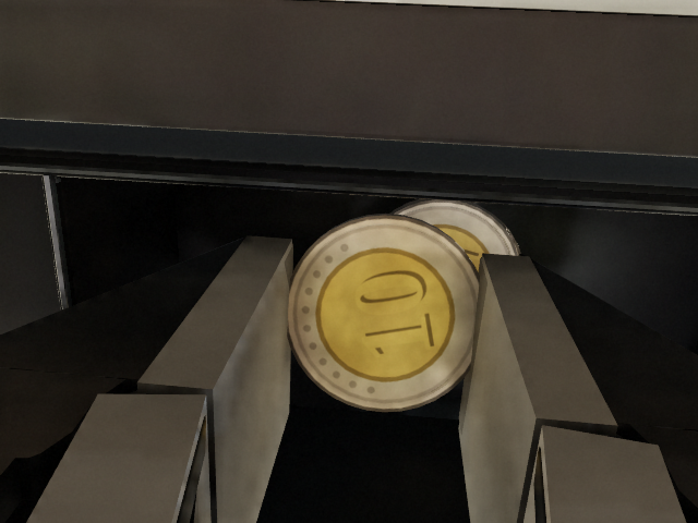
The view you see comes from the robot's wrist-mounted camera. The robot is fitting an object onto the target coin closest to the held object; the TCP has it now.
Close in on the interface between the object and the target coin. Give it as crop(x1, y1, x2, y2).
crop(170, 113, 580, 523)
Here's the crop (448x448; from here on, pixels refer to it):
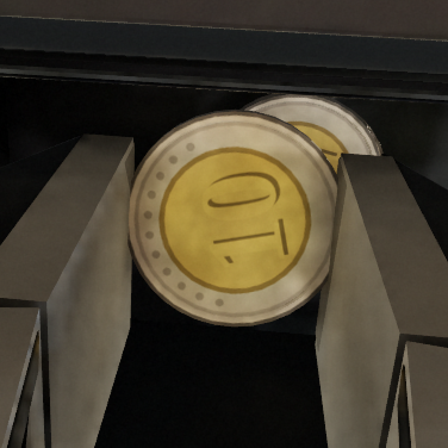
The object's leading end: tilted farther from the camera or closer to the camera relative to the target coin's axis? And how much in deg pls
11° farther
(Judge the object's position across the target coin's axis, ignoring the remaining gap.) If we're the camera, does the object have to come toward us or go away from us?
away from us
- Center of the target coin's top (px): (293, 178)
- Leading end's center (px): (234, 217)
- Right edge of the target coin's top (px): (382, 175)
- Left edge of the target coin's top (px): (206, 180)
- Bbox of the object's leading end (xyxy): [127, 110, 343, 319]
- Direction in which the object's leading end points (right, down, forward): [0.07, -0.18, 0.98]
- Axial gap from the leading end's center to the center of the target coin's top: 23 mm
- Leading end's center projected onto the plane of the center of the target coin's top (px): (239, 153)
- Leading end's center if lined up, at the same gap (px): (302, 247)
